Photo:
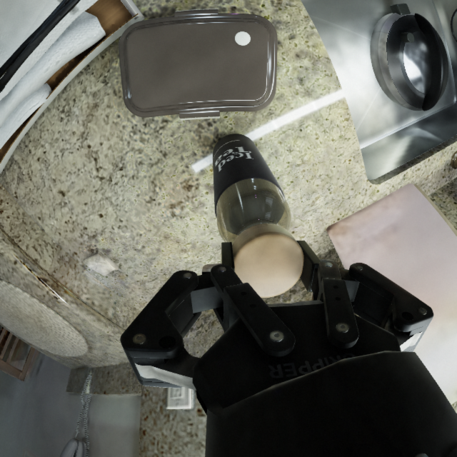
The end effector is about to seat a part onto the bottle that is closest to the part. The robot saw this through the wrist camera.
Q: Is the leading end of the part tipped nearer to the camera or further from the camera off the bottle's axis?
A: further
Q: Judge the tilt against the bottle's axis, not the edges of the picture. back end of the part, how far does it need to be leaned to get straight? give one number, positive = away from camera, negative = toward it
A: +17°
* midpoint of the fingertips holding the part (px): (262, 252)
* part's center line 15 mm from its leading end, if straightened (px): (267, 269)
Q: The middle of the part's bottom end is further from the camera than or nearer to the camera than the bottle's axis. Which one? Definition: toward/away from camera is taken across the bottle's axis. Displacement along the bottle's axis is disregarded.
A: nearer
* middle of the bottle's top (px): (260, 243)
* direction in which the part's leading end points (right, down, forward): [-0.04, -0.34, 0.94]
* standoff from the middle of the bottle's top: 15.9 mm
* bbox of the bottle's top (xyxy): [235, 222, 285, 261]
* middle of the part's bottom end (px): (263, 254)
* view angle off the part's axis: 29°
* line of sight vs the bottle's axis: 42°
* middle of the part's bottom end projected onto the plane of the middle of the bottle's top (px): (259, 240)
